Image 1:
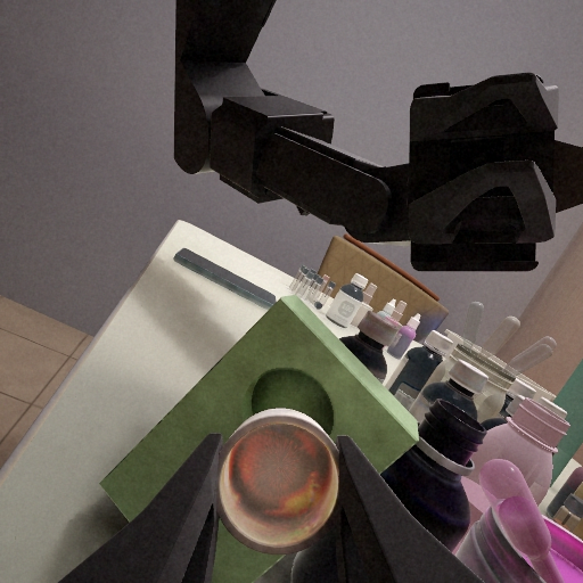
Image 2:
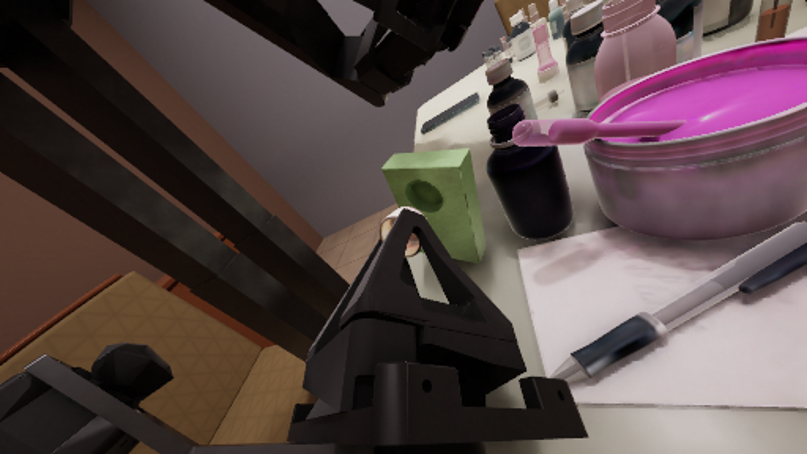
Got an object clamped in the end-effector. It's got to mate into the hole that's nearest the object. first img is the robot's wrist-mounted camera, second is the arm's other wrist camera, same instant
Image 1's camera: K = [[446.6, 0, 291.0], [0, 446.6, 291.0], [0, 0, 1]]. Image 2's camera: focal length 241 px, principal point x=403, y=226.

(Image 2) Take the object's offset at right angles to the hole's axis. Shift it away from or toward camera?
Away

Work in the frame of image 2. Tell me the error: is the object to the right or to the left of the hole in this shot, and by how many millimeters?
To the right, 3 millimeters

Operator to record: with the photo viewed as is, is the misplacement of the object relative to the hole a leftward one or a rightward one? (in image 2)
Rightward

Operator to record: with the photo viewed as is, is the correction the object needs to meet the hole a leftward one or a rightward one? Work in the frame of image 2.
Leftward

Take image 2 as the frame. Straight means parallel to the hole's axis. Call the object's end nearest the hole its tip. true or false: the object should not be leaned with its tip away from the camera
true

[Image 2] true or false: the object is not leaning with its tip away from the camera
false
